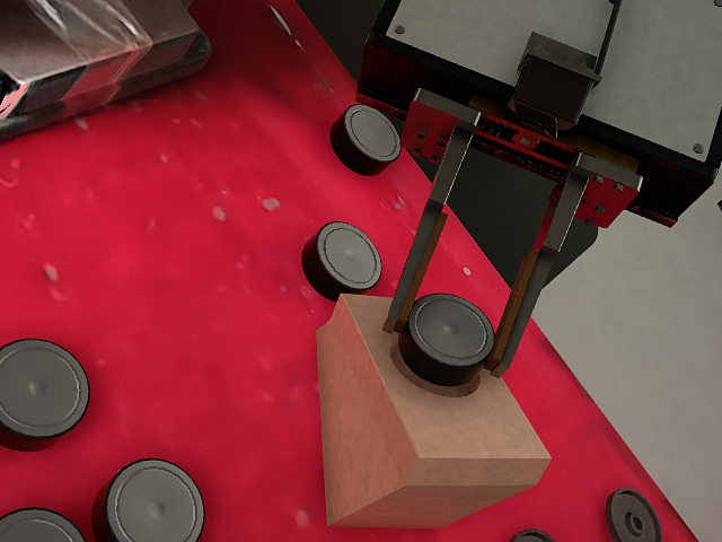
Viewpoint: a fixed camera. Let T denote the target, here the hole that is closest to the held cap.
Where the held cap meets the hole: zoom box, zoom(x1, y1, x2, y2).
zoom(320, 310, 510, 500)
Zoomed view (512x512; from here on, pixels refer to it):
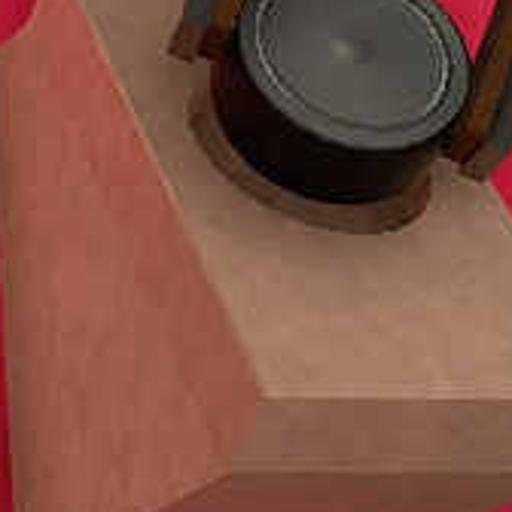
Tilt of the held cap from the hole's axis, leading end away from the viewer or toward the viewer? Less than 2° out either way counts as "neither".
Away
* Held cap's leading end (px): (323, 108)
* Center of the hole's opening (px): (310, 144)
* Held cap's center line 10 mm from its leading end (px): (345, 65)
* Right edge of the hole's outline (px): (430, 202)
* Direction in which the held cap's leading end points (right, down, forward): [-0.24, 0.65, 0.72]
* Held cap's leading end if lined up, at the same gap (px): (326, 110)
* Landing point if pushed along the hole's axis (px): (307, 142)
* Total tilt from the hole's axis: 17°
